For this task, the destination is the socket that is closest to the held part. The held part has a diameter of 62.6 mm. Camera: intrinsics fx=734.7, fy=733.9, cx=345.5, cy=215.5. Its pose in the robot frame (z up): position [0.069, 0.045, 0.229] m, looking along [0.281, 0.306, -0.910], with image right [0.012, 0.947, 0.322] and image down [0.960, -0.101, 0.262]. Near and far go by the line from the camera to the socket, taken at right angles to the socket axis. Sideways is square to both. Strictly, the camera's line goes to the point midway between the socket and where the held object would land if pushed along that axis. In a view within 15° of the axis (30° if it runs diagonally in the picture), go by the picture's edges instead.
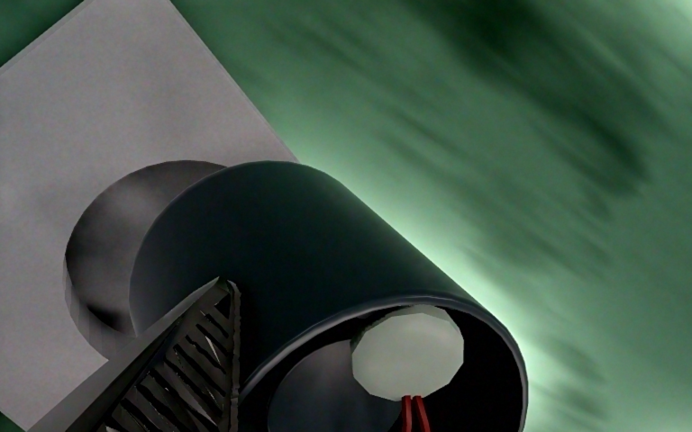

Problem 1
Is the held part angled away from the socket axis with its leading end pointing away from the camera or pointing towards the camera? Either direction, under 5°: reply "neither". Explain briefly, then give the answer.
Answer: If it were straight, the held part would be seen about 23° from end-on
It's seen about 33° from end-on
Its back end leans 33 - 23 = 10° away from the camera, so its leading end points towards the camera
Final answer: towards
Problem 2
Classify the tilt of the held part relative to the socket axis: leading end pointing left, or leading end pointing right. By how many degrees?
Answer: left, 2°
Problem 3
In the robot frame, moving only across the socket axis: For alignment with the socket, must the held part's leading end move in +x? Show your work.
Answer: Move right ≈ -15.9 mm, along [-0.35, 0.93, 0.00]
Move away from the camera ≈ 0.8 mm, along [0.93, 0.35, 0.00]
x: -15.9 × -0.35 + 0.8 × 0.93 = 6.3 mm
Final answer: yes
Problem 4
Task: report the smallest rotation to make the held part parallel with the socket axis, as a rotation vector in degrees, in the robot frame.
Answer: [5, -8, 0]
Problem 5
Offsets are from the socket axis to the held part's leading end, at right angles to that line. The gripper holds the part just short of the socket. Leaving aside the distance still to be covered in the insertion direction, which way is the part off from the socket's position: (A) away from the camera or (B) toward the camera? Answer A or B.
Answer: B
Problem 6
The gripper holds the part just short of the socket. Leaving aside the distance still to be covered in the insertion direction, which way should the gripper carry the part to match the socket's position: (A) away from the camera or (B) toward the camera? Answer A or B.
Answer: A
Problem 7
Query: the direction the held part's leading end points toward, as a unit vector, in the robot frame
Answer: [-0.13, -0.08, -0.99]
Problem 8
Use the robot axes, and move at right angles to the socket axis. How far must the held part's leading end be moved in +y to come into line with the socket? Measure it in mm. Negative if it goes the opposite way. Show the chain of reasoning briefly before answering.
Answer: Move right ≈ -15.9 mm, along [-0.35, 0.93, 0.00]
Move away from the camera ≈ 0.8 mm, along [0.93, 0.35, 0.00]
y: -15.9 × 0.93 + 0.8 × 0.35 = -14.5 mm
Final answer: -14.5
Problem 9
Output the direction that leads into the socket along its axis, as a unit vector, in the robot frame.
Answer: [0.00, 0.00, -1.00]
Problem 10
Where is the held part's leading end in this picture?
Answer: [256, 277]
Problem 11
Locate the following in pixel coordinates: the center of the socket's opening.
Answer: [186, 273]
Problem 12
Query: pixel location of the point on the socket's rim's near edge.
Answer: [133, 171]
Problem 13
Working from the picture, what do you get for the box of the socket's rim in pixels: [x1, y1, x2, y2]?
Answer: [62, 159, 297, 378]
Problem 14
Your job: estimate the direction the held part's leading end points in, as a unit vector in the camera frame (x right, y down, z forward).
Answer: [-0.40, -0.38, 0.84]
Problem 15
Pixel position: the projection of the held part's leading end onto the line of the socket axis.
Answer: [199, 309]
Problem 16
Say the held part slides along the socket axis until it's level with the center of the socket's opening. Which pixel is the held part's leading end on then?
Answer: [237, 245]
